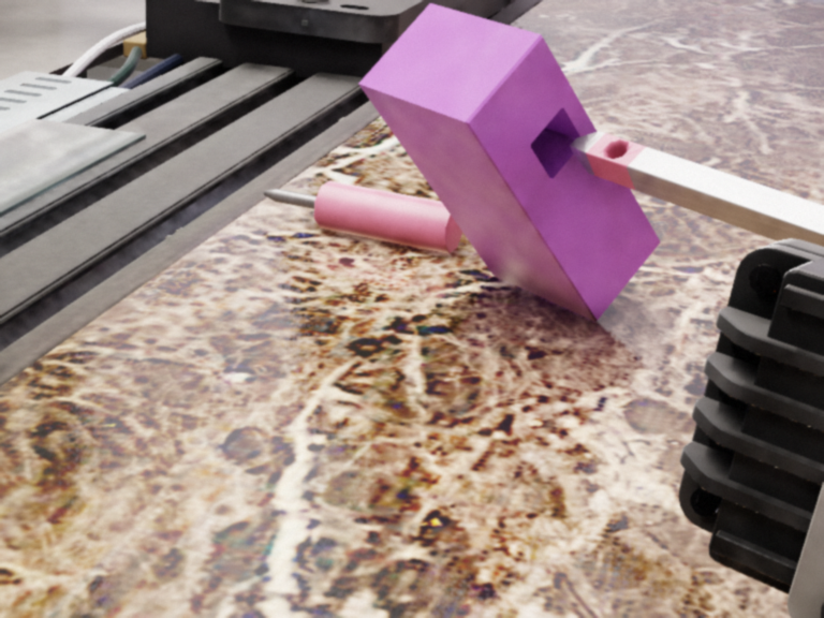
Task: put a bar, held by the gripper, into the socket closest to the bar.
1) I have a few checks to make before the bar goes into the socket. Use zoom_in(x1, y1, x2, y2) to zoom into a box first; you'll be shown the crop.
zoom_in(470, 30, 670, 230)
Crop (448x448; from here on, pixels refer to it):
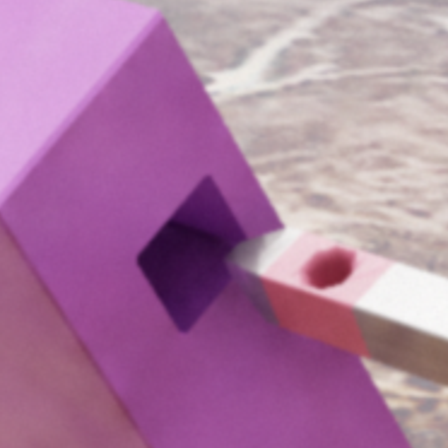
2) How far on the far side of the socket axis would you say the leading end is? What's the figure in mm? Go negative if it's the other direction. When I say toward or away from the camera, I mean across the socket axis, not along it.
5.1
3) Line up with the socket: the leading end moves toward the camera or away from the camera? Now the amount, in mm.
Toward, 5.1 mm
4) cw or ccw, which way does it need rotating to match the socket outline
ccw
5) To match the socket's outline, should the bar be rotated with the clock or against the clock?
against
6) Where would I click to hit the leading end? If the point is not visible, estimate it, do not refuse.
(235, 259)
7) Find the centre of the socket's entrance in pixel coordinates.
(195, 255)
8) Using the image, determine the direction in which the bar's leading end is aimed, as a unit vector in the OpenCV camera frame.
[-0.64, -0.32, 0.70]
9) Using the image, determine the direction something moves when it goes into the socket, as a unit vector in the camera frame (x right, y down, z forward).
[-0.63, -0.32, 0.71]
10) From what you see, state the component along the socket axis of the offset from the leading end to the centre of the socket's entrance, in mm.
0.4 mm
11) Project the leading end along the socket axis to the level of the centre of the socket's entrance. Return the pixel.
(232, 258)
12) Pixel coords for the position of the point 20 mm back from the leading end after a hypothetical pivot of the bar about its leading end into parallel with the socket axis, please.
(383, 311)
